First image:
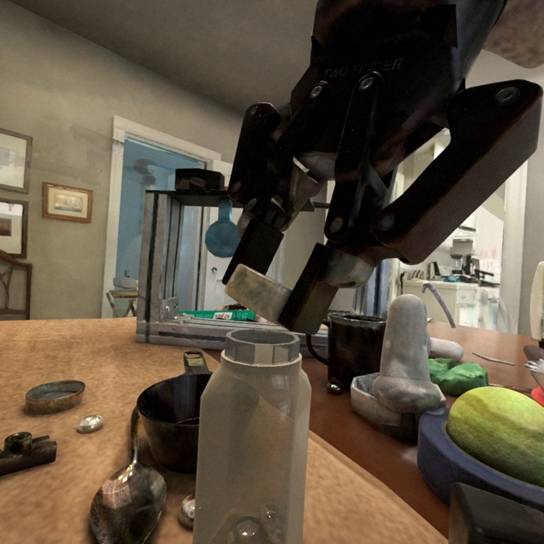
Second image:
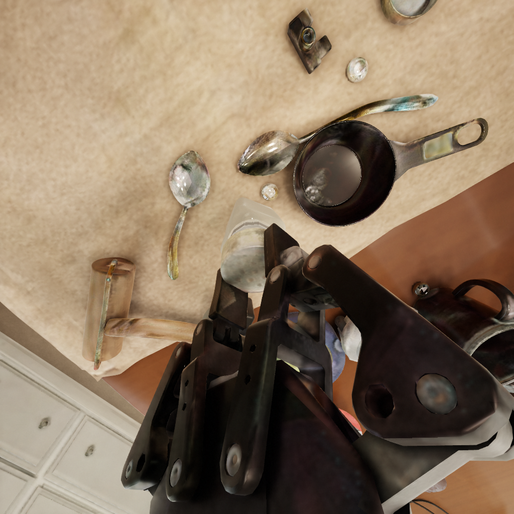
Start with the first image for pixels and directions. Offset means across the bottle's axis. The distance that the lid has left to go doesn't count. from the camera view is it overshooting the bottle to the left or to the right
to the left

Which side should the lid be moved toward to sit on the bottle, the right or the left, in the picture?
right

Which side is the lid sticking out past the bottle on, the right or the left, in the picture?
left

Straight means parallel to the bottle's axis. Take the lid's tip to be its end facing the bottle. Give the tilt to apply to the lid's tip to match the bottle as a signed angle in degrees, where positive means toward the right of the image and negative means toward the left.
+26°
